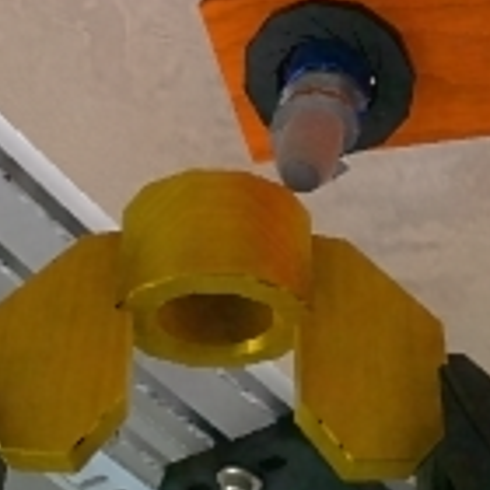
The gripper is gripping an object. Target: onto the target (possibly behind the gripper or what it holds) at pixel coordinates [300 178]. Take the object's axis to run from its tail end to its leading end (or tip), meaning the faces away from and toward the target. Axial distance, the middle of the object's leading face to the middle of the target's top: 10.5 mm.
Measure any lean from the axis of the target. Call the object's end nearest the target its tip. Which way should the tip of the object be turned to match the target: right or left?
Right
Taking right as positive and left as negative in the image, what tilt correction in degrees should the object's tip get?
16°
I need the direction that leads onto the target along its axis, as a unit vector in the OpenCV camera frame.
[0.26, -0.52, 0.81]
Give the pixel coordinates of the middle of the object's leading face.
[216, 223]
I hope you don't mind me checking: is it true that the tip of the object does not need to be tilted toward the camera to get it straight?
Yes
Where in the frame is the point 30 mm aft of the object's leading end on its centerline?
[210, 463]
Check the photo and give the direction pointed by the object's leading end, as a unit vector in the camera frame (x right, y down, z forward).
[0.03, -0.74, 0.67]
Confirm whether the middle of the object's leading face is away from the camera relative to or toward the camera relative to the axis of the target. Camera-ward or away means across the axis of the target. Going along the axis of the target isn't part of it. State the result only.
away
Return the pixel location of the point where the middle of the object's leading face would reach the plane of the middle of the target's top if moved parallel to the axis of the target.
[237, 173]
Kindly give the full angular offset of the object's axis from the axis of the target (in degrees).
21 degrees
